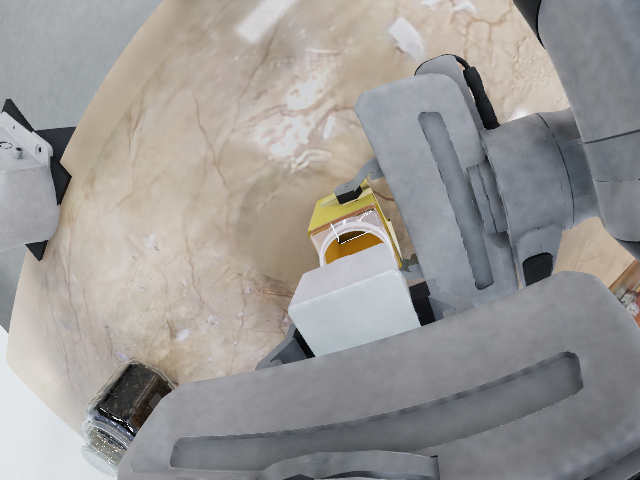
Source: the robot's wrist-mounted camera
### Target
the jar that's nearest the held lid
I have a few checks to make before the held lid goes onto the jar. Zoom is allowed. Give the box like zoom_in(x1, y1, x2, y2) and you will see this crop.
zoom_in(250, 220, 460, 430)
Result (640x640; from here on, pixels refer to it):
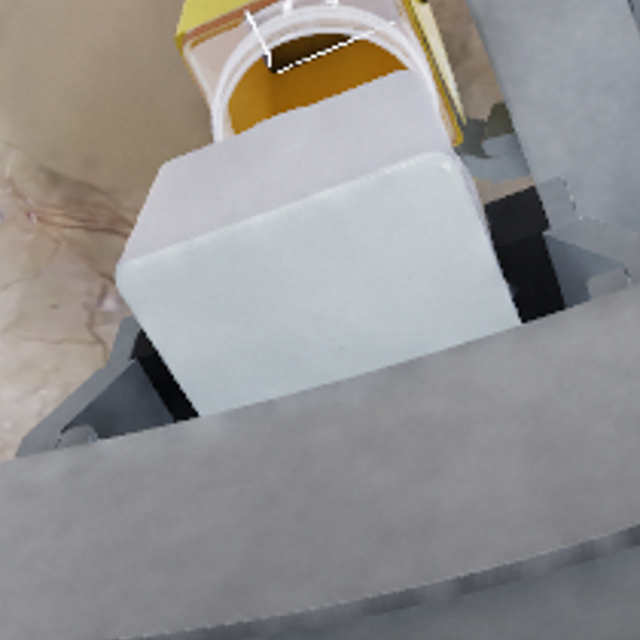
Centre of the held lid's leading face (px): (336, 230)
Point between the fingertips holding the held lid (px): (350, 278)

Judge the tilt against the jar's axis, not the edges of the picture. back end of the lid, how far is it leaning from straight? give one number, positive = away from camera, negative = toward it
+4°
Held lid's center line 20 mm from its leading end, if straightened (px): (342, 287)
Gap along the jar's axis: 34 mm
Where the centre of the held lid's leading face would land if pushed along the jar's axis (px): (327, 153)

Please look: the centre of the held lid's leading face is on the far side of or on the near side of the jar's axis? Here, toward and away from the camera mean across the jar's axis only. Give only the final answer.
Far side

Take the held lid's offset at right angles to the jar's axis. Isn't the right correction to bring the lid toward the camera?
Yes
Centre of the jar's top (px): (327, 133)
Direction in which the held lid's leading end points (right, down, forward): [0.08, -0.39, 0.92]
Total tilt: 4°
